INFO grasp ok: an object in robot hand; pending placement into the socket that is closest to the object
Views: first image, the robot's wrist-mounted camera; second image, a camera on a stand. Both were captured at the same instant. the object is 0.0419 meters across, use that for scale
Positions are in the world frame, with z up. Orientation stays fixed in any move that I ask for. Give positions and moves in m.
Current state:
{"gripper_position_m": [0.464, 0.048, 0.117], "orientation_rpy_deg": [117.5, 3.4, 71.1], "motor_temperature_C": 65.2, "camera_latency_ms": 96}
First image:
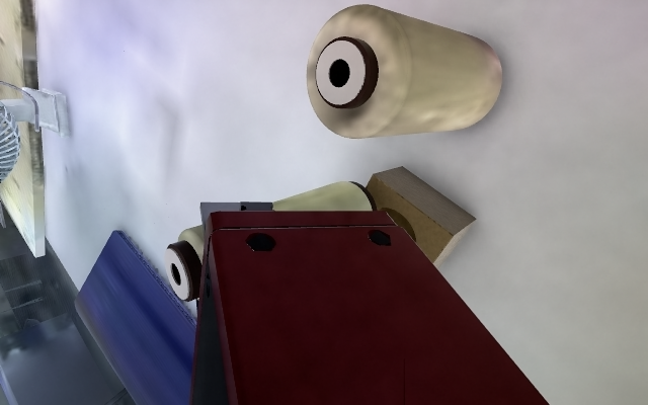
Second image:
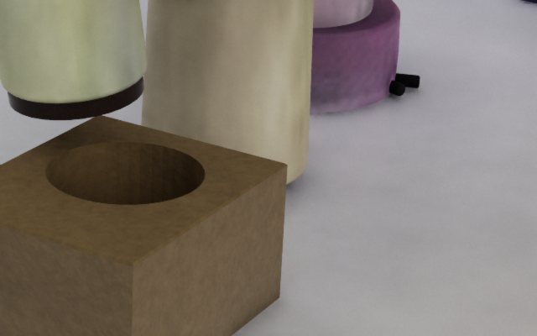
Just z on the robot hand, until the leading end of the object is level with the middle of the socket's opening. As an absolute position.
[0.464, 0.048, 0.102]
